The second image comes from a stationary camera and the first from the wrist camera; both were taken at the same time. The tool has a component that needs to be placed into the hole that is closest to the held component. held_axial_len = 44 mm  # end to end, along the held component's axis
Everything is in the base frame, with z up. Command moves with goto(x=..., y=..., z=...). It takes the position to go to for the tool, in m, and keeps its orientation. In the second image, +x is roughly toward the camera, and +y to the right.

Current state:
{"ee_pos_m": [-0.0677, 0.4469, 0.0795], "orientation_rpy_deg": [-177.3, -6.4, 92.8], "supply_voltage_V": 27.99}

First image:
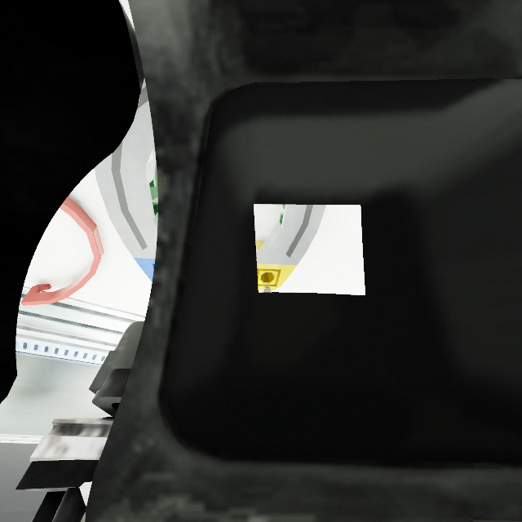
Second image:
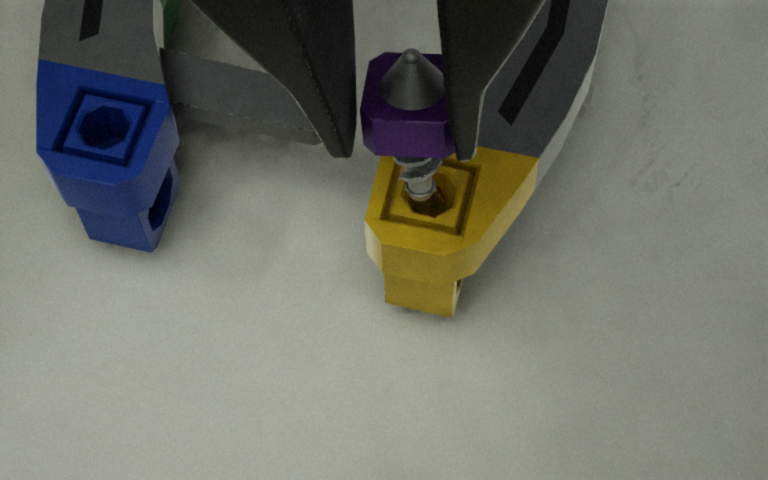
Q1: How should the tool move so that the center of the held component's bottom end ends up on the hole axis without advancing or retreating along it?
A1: goto(x=-0.0727, y=0.4484, z=0.0795)
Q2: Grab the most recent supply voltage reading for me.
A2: 27.99 V
